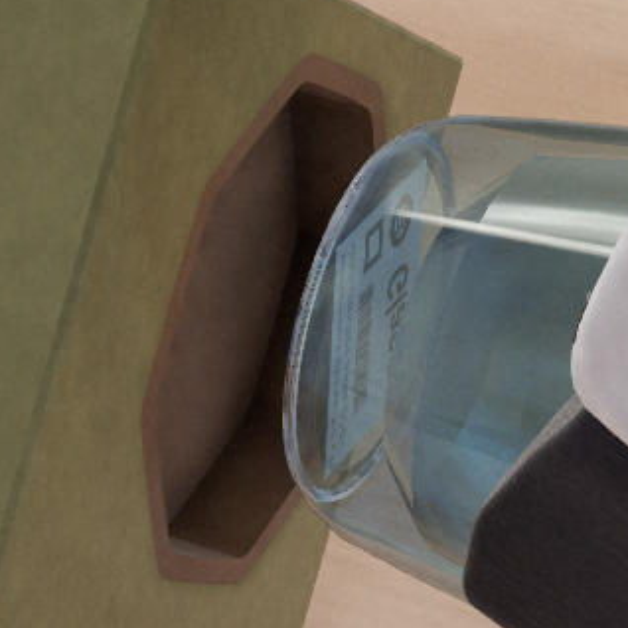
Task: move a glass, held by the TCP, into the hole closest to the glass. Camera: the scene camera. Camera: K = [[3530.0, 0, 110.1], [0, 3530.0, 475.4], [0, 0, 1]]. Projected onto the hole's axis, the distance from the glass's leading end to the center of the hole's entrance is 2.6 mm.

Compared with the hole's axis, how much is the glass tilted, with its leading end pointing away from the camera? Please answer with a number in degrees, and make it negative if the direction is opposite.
-1
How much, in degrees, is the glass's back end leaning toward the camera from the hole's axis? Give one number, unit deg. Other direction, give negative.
-1
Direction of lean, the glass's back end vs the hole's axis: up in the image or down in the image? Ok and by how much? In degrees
0°
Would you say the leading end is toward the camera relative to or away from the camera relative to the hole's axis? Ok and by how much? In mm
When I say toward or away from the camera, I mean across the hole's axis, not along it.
Away, 21.6 mm
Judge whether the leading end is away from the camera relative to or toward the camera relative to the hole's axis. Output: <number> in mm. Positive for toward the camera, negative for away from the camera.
-21.6
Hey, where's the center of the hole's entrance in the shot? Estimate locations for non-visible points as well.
(273, 326)
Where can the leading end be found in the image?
(364, 316)
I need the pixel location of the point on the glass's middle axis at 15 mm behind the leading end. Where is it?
(477, 348)
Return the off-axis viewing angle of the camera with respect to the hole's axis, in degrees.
68°
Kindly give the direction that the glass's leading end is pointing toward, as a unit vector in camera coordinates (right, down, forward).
[-0.88, -0.28, 0.39]
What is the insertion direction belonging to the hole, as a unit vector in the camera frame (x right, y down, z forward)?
[-0.88, -0.27, 0.40]
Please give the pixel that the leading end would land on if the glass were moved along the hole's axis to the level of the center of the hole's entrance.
(345, 310)
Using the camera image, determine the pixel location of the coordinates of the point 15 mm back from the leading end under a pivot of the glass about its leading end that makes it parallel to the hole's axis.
(476, 347)
